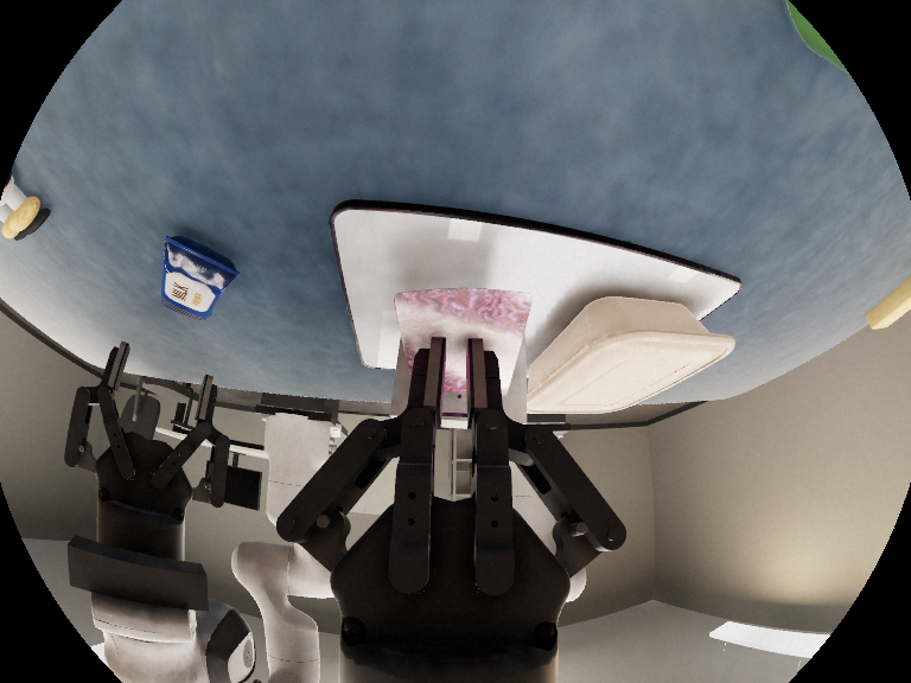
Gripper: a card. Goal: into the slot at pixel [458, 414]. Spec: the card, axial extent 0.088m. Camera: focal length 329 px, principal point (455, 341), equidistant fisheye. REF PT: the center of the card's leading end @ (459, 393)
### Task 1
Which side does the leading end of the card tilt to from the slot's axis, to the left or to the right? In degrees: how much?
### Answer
0.6° left
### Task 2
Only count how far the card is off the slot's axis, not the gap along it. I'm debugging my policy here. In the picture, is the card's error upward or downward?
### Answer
Upward
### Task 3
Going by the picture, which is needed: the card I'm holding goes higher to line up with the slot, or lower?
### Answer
lower
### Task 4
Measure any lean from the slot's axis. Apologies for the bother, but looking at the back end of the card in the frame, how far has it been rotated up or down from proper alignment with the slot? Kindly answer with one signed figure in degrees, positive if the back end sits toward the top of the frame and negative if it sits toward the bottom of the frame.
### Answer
+11.0°
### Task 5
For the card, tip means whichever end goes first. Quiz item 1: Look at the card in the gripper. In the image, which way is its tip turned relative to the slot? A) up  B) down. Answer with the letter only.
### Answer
B
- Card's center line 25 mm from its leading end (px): (460, 372)
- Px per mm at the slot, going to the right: 1.5
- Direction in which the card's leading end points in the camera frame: [-0.01, 0.60, 0.80]
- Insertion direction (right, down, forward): [0.00, 0.43, 0.90]
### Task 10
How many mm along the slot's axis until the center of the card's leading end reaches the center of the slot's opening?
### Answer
Can't tell exactly when looking along the axis: about 3 to 26 mm. A look from the side would help.
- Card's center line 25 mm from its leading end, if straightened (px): (460, 380)
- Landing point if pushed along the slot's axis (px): (459, 402)
